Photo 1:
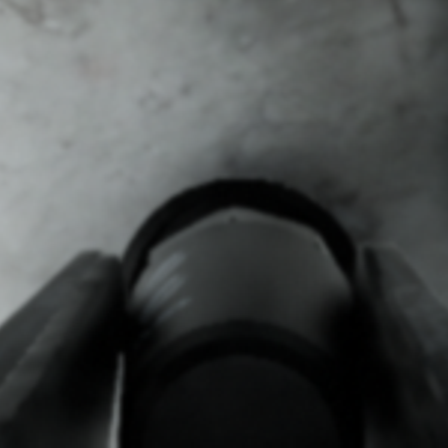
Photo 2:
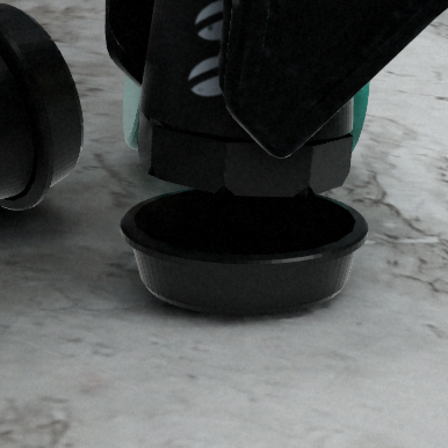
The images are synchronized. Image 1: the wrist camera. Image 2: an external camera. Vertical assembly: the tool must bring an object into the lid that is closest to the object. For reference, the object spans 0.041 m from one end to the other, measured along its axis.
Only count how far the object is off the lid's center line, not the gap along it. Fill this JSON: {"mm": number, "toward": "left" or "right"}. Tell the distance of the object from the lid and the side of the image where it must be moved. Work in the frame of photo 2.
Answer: {"mm": 0.6, "toward": "right"}
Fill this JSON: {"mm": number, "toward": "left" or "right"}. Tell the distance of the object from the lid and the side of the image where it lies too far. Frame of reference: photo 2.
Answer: {"mm": 0.6, "toward": "left"}
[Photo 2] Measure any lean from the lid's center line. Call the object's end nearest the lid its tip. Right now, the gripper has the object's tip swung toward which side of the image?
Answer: Left
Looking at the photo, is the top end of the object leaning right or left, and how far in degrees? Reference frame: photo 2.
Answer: Right, 4°
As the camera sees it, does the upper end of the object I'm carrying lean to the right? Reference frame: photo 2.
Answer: Yes
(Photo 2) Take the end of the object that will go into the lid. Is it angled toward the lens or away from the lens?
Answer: Toward the lens
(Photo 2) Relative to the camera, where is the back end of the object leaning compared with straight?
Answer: Away from the camera
